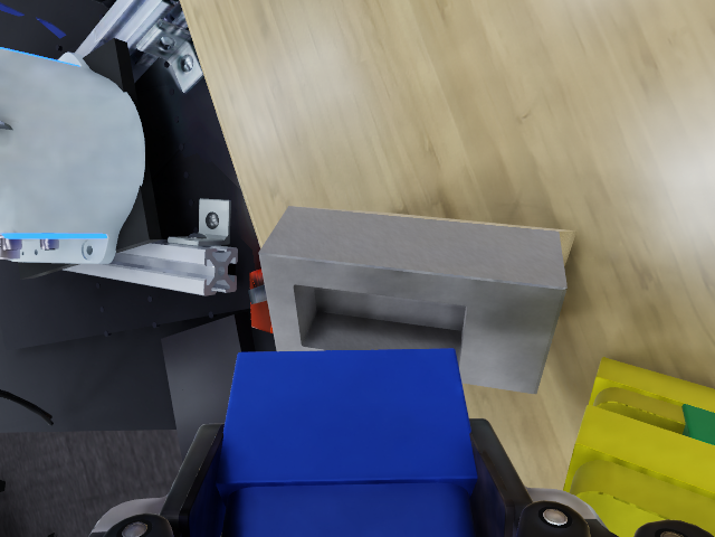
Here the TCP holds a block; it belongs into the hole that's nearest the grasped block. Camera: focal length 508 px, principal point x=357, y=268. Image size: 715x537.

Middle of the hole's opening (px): x=377, y=328
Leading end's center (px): x=347, y=380
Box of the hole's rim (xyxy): [292, 284, 467, 370]
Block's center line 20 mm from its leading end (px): x=348, y=441
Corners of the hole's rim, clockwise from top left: x=292, y=284, x=467, y=306, x=458, y=370, x=301, y=346
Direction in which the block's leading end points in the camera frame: [-0.02, -0.69, 0.72]
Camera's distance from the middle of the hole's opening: 20.0 cm
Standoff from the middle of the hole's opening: 41.0 mm
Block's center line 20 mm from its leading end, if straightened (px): x=330, y=435
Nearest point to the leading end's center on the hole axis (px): x=353, y=414
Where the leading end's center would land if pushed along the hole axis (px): x=373, y=295
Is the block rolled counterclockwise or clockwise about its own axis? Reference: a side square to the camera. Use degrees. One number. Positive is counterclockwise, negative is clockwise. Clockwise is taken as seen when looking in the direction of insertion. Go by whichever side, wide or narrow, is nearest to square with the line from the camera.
1
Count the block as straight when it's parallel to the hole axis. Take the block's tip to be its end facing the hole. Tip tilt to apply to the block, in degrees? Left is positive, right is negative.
-15°
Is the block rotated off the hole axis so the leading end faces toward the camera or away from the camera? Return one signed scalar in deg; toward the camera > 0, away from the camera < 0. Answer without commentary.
3
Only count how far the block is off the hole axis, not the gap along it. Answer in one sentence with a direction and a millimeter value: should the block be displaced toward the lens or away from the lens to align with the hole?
It should be displaced 15.8 mm away from the lens.
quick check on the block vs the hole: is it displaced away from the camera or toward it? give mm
toward the camera, 15.8 mm
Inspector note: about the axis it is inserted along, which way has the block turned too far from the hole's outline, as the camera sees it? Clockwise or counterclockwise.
clockwise
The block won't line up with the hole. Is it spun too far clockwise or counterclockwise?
It's spun 2° too far clockwise.
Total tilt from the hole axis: 15 degrees
